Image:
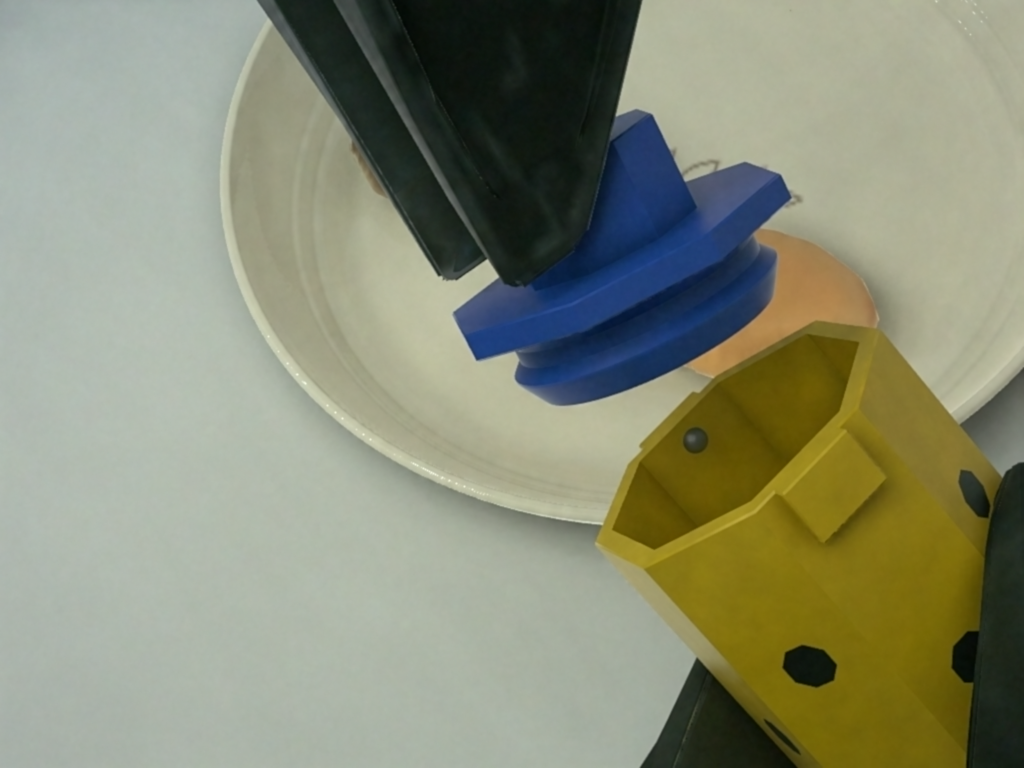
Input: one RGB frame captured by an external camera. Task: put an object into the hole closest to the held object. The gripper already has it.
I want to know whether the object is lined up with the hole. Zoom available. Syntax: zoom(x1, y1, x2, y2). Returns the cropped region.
zoom(534, 170, 1024, 660)
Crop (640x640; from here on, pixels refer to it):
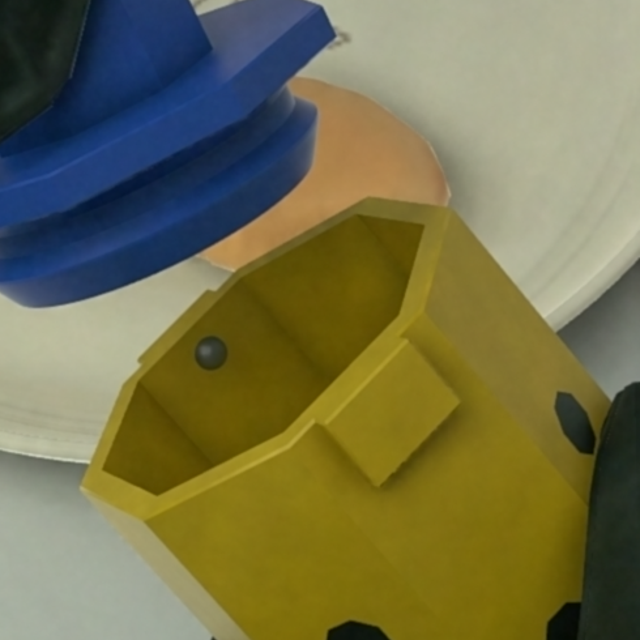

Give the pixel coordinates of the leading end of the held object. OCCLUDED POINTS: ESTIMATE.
(162, 225)

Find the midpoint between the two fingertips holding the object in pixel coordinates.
(49, 73)

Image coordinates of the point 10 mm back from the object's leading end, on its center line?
(120, 140)

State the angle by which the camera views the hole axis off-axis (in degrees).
69

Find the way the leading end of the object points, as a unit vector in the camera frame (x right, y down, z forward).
[0.45, 0.87, 0.22]

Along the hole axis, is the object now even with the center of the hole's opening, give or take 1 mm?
No

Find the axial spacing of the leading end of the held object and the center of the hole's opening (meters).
0.0176

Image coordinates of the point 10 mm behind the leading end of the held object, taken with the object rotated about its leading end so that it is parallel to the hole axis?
(101, 155)

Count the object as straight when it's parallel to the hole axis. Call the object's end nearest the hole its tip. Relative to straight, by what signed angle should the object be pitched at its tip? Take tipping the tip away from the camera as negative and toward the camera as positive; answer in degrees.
-3°

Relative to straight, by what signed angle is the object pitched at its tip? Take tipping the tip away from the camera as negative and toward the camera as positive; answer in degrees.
+3°

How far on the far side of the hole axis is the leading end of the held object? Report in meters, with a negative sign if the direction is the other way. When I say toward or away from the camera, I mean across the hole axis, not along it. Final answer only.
-0.0007

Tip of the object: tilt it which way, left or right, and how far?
14° to the right

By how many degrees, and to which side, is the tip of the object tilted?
14° to the left

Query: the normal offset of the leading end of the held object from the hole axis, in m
0.0011
